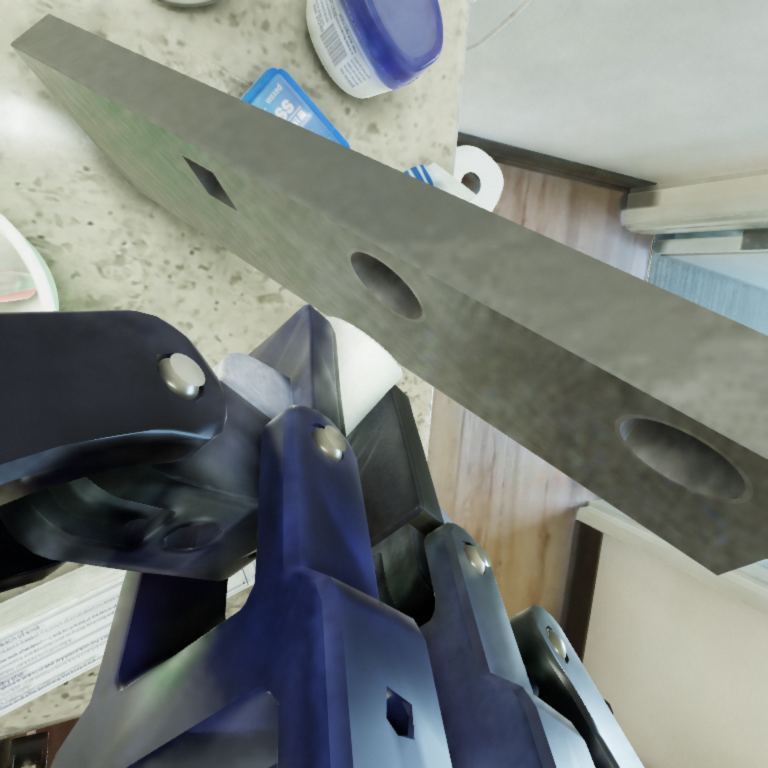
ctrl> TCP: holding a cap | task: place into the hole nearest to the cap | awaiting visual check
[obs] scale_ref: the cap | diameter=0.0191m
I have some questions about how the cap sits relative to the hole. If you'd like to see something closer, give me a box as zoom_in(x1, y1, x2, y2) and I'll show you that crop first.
zoom_in(290, 220, 510, 440)
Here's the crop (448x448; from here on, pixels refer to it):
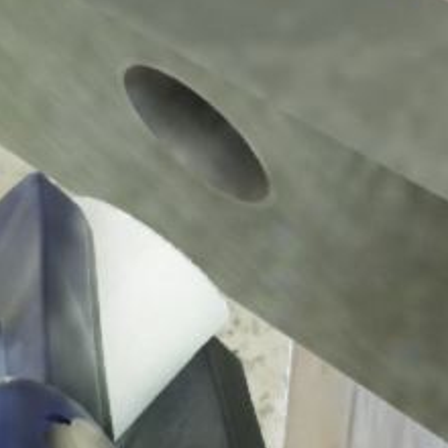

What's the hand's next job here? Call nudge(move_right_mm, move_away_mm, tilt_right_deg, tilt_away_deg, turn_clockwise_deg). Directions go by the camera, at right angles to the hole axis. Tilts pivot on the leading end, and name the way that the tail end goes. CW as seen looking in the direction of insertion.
nudge(-4.8, 6.1, -4, -1, 0)

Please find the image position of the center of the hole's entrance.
(195, 136)

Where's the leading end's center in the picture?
(152, 256)

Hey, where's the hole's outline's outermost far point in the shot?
(177, 159)

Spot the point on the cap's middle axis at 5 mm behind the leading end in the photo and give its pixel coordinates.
(121, 296)

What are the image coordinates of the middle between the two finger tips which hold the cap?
(65, 328)

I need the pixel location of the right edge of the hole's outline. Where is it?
(264, 200)

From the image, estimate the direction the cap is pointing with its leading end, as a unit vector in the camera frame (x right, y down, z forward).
[0.59, -0.79, 0.18]

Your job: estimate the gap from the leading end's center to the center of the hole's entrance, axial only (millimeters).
14

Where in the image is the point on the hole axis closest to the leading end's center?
(107, 233)

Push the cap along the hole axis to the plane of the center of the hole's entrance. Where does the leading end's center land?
(243, 153)

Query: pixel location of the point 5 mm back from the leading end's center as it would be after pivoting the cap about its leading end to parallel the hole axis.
(119, 294)
